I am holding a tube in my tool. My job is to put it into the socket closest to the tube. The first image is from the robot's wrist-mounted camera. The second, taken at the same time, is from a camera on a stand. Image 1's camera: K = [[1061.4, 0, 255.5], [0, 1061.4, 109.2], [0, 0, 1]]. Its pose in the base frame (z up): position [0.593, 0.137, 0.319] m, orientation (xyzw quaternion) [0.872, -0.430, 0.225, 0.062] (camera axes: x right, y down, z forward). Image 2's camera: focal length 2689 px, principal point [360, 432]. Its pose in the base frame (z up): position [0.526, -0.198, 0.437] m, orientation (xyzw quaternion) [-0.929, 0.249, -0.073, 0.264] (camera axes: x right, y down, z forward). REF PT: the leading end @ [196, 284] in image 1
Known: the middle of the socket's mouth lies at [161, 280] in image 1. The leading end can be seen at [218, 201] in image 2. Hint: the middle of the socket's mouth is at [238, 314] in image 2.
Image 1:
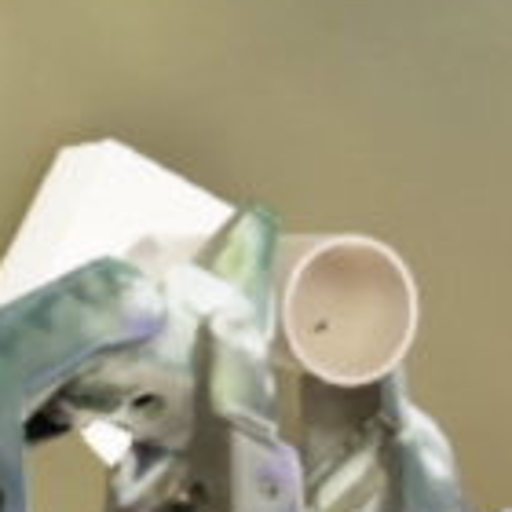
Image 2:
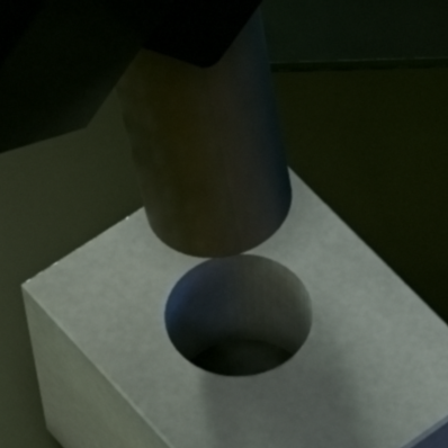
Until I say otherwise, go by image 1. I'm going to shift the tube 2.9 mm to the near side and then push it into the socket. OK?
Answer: No. That move goes the wrong way. Swing the tube's rear end 7° to the far side, pivoting on its leading end. Move the tube 2.9 mm to the far side. Then slide it straight in.
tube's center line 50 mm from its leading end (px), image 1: [269, 296]
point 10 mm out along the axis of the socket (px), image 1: [175, 282]
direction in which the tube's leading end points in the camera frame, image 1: [-0.34, 0.11, 0.93]
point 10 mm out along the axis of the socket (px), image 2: [236, 281]
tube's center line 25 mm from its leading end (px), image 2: [197, 99]
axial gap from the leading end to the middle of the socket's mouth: 30.4 mm
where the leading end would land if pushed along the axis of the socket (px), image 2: [226, 305]
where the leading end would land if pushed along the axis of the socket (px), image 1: [151, 278]
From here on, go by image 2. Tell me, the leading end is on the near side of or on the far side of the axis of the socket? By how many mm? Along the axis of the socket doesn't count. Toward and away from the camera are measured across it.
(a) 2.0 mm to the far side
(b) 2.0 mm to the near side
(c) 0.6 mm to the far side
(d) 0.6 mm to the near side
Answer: a
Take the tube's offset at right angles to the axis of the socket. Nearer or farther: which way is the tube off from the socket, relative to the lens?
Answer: Farther
